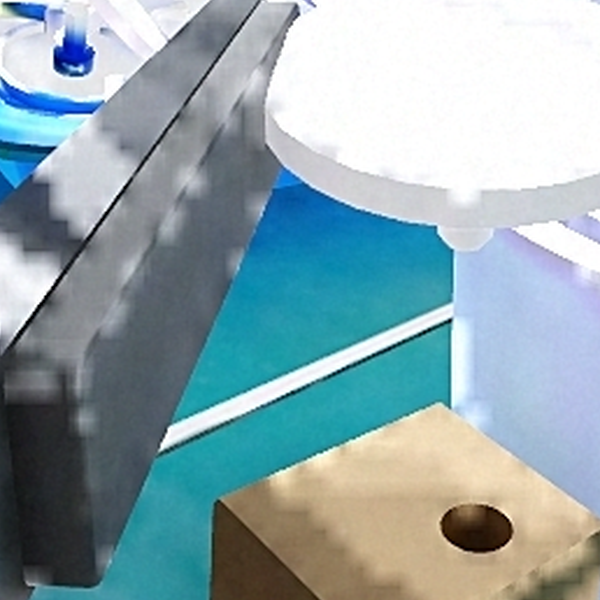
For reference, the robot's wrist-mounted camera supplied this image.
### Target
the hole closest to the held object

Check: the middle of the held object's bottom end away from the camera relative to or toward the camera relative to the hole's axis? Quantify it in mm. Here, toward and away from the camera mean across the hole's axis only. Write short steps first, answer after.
Bottom at [465, 240], hole at [476, 527]
Gap along the axis ≈ 27.2 mm
Pushed straight in, it lands at [435, 511]
Its miss has a component of 11.0 px away from the camera
Scale that way ≈ 7.38 px/mm
Offset = 11.0 / 7.38 = 1.5 mm
Answer: away, 1.5 mm
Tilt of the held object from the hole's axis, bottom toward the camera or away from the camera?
away
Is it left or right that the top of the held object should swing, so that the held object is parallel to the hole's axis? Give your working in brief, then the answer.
Bottom at [465, 240]
10 mm back along its center line: [470, 137]
If it were straight, that would be at [477, 127]
The difference has a component of 5.9 px left
At about 12.57 px/mm, that's 5.9 / 12.57 = 0.5 mm
Its top leans asin(0.5 / 10) = 3° that way, so its bottom points right
Answer: right
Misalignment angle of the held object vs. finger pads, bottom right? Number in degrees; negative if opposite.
0
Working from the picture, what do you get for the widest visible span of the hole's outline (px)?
73 px
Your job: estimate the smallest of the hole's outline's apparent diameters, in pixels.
48 px
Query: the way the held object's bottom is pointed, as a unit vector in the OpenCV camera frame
[-0.05, 0.87, 0.49]
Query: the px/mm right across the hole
11.2
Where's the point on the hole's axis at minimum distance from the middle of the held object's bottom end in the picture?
[510, 253]
